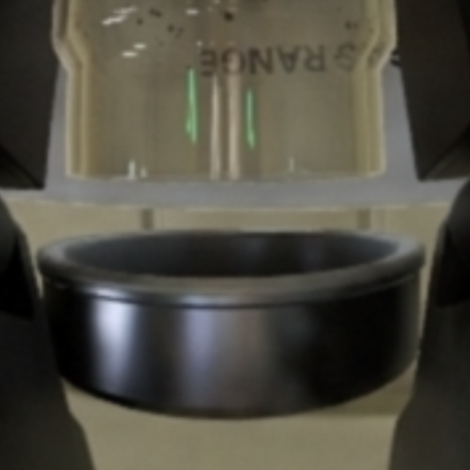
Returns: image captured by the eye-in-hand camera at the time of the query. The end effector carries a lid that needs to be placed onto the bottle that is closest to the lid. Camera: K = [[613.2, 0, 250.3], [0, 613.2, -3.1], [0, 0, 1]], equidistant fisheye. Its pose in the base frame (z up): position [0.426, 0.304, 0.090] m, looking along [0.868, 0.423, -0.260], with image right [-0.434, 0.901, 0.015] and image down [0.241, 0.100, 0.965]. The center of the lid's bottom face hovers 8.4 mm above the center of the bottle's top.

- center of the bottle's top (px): (225, 177)
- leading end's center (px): (230, 246)
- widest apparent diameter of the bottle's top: 317 px
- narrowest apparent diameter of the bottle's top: 12 px
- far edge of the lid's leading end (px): (229, 228)
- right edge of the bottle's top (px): (381, 172)
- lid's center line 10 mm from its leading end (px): (232, 325)
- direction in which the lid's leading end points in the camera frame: [-0.02, -0.96, 0.27]
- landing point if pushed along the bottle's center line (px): (229, 177)

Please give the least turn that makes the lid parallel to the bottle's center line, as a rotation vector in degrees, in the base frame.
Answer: [0, 1, 0]

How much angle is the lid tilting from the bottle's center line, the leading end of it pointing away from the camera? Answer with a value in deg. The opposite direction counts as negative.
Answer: +1

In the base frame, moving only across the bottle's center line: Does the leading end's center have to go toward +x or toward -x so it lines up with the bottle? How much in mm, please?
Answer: +x, 2.0 mm

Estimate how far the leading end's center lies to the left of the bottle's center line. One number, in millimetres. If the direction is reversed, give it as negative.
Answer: -0.5

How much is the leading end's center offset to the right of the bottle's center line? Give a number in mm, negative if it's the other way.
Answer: +0.5

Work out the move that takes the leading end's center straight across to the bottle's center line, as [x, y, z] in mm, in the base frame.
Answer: [2.0, 0.3, 0.0]
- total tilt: 1 degree
